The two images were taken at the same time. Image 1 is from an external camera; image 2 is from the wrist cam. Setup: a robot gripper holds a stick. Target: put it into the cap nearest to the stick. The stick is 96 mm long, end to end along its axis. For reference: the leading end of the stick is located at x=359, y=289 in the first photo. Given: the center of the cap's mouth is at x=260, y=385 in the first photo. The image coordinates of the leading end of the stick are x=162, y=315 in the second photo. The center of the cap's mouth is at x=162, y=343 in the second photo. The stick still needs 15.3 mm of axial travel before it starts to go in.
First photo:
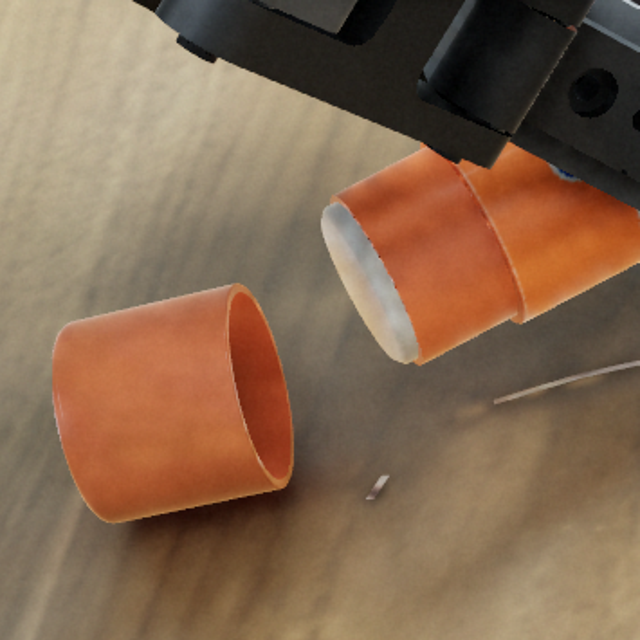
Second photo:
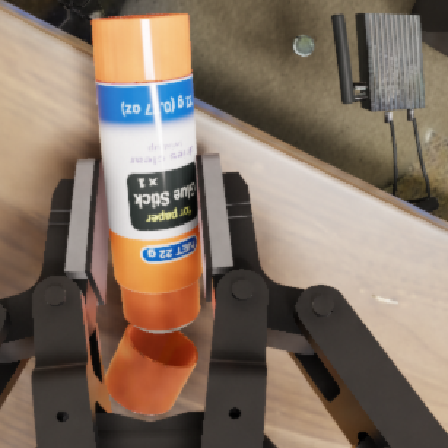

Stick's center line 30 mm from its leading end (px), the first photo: x=561, y=183
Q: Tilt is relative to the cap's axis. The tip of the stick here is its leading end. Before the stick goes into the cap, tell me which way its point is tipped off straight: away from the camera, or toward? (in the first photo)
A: Toward
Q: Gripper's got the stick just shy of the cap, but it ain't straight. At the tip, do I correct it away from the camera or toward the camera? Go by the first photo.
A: Away
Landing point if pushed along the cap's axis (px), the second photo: x=145, y=349
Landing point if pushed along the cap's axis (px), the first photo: x=247, y=314
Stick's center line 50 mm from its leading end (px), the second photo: x=150, y=172
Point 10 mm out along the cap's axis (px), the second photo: x=173, y=321
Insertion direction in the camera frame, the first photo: [-0.93, 0.21, 0.29]
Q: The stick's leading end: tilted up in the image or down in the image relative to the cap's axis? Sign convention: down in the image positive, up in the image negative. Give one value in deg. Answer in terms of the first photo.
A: 14.9
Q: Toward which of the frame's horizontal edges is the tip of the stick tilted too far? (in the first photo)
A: Toward the bottom edge
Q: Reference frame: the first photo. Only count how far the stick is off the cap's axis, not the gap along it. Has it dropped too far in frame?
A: No
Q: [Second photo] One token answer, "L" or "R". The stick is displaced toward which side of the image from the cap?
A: L
